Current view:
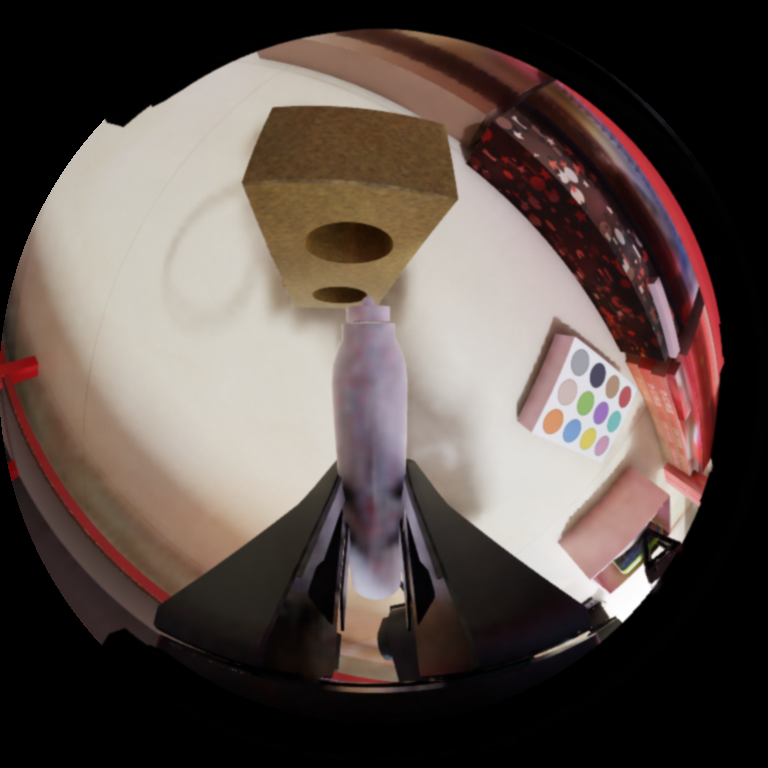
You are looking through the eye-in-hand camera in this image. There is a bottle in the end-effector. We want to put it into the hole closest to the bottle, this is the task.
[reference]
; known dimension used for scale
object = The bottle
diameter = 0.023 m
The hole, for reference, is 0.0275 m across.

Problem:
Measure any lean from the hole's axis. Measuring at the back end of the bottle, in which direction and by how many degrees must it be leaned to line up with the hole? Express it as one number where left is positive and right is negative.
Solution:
+2°
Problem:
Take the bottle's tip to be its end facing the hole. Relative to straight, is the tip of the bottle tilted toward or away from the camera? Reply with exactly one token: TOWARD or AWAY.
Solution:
TOWARD
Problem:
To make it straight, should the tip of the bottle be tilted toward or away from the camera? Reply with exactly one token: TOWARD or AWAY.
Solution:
AWAY
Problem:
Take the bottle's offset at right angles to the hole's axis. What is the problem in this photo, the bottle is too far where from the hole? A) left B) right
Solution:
B
